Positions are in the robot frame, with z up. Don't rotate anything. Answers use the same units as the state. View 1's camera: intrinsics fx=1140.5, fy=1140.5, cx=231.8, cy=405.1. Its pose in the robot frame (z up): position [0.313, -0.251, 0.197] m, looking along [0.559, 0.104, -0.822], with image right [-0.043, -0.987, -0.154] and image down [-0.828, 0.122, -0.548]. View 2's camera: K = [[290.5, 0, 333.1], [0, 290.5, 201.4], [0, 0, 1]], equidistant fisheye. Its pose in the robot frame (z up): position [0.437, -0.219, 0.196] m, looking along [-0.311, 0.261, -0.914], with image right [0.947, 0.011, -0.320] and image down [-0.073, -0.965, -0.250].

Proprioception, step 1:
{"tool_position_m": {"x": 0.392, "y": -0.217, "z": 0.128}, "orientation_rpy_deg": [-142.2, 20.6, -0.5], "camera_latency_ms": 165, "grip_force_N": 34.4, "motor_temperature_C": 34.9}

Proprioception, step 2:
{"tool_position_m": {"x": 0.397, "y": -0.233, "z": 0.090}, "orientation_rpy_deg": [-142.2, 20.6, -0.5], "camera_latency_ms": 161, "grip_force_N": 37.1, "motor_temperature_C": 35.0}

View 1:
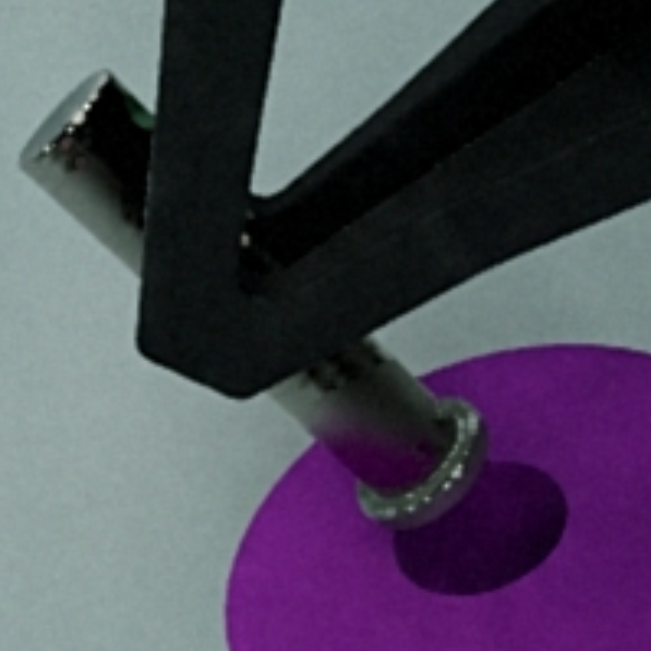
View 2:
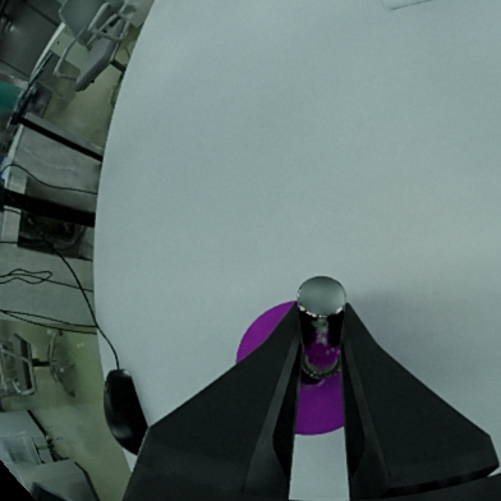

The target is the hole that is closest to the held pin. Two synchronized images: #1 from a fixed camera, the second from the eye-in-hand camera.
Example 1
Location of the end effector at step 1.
{"x": 0.392, "y": -0.217, "z": 0.128}

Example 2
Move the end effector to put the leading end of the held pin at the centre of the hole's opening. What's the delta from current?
{"x": -0.008, "y": -0.005, "z": -0.001}

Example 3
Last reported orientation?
[-142.2, 20.6, -0.5]
